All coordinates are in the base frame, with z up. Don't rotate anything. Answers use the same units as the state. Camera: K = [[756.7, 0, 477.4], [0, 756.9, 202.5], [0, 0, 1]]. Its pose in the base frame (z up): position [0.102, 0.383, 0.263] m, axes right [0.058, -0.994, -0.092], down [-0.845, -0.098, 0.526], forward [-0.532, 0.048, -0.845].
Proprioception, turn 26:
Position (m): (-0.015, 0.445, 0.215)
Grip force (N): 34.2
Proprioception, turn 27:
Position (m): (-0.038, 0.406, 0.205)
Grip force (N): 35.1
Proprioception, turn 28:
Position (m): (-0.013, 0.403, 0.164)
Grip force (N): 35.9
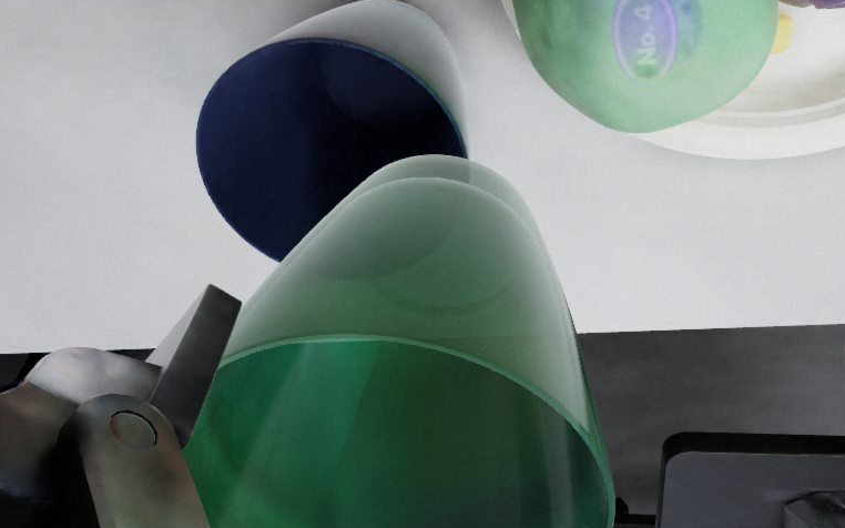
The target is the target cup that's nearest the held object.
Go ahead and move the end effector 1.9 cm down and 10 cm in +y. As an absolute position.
(-0.013, 0.503, 0.145)
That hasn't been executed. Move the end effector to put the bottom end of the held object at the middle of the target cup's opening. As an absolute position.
(-0.008, 0.437, 0.142)
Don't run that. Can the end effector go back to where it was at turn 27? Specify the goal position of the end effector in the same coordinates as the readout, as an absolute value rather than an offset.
(-0.038, 0.406, 0.205)
